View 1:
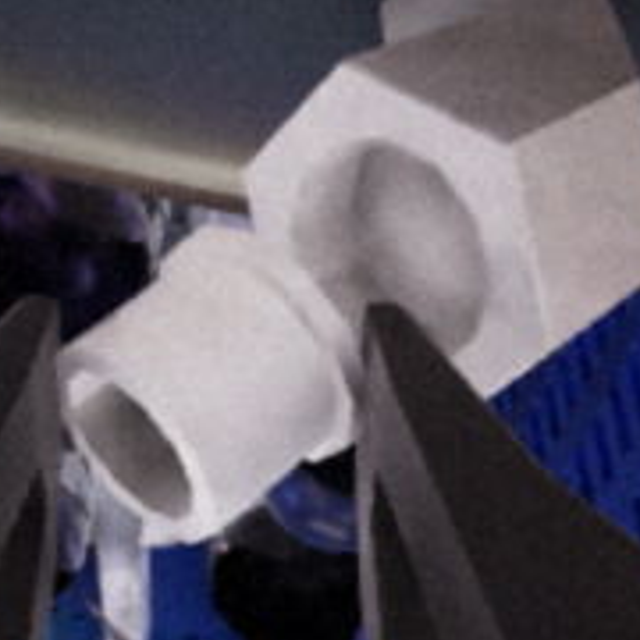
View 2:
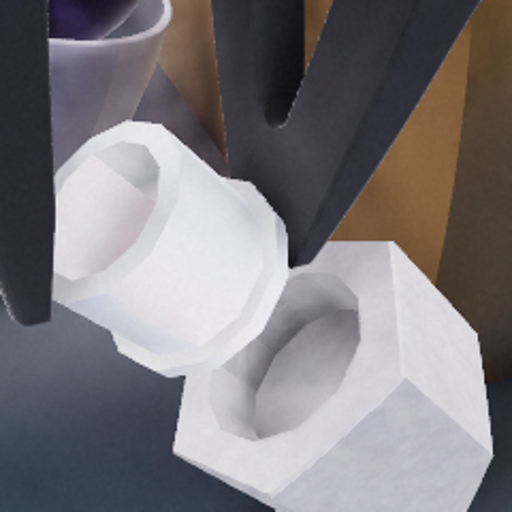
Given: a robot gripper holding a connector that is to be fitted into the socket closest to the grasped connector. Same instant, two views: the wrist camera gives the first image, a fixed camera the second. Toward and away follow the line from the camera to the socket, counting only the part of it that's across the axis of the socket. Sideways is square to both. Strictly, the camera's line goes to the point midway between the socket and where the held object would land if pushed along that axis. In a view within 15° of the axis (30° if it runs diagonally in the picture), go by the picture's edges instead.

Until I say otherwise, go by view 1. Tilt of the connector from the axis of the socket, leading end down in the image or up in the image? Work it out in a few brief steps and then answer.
Leading end at [270, 338]
10 mm back along its center line: [190, 400]
If it were straight, that would be at [191, 378]
The difference has a component of 20.2 px down in the image
At about 11.61 px/mm, that's 20.2 / 11.61 = 1.7 mm
Its back end leans asin(1.7 / 10) = 10° that way, so its leading end points up in the image
So: Up
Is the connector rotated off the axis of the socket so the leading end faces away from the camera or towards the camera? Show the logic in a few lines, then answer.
Leading end at [270, 338]
10 mm back along its center line: [190, 400]
If it were straight, that would be at [191, 378]
The difference has a component of 13.6 px away from the camera
At about 7.14 px/mm, that's 13.6 / 7.14 = 1.9 mm
Its back end leans asin(1.9 / 10) = 11° that way, so its leading end points towards the camera
So: Towards
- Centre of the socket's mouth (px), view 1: [384, 256]
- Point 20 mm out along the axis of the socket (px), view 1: [247, 324]
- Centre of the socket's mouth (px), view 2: [280, 353]
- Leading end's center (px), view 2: [198, 277]
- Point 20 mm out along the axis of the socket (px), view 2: [175, 272]
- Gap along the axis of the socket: 18.3 mm
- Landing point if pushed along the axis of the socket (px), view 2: [292, 351]
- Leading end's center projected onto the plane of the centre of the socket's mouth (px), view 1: [392, 274]
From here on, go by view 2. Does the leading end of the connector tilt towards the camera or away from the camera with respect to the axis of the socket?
Away
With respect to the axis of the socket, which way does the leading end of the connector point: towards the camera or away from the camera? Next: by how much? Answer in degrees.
Away, 15 deg
